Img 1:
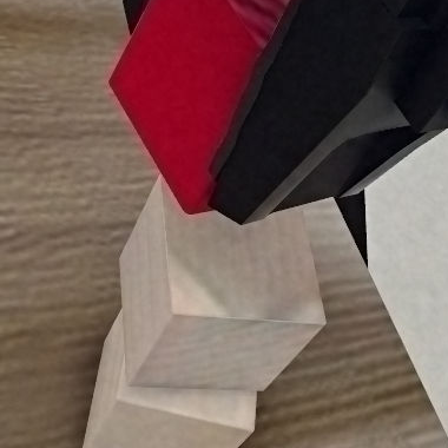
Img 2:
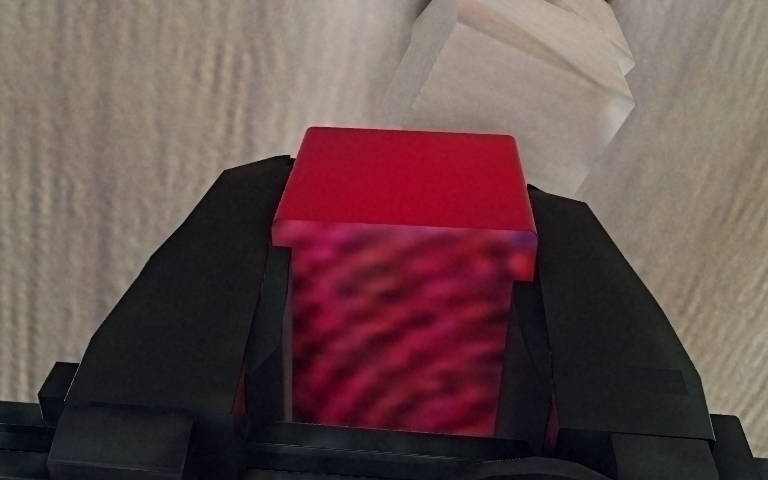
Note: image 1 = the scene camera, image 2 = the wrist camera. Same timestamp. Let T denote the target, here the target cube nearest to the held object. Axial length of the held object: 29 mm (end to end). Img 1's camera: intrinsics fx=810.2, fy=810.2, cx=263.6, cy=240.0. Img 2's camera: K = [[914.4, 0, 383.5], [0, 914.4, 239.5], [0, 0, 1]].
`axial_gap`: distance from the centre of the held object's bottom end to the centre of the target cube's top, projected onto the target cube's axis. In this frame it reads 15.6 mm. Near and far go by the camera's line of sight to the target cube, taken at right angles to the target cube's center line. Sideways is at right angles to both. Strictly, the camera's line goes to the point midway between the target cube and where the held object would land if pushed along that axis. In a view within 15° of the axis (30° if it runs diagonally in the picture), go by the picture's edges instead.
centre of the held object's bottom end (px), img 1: [213, 138]
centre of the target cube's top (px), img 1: [242, 246]
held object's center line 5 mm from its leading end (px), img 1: [226, 118]
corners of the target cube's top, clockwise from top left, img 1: [158, 170], [300, 191], [329, 324], [172, 312]
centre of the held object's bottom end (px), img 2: [406, 225]
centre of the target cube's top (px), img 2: [500, 144]
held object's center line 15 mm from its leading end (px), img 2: [403, 278]
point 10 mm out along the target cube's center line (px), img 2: [504, 177]
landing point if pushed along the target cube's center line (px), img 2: [409, 171]
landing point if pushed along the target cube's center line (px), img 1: [184, 193]

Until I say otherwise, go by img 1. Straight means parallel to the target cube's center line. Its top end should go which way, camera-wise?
Toward the camera.

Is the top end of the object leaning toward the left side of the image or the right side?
Right side

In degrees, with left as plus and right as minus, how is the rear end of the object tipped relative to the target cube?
-4°

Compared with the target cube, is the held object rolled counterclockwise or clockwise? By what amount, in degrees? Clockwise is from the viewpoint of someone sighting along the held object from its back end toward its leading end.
23° counterclockwise

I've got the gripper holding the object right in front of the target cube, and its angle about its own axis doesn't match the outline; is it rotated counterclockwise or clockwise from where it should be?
It's rotated 23° counterclockwise from where it should be.

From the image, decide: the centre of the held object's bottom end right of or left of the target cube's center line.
left

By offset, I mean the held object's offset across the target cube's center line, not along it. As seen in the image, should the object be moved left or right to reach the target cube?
Right

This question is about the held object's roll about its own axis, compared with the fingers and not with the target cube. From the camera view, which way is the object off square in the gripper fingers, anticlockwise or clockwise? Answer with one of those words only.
anticlockwise

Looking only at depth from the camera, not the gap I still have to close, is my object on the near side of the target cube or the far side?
It's on the far side.

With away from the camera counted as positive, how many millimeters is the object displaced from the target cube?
4 mm
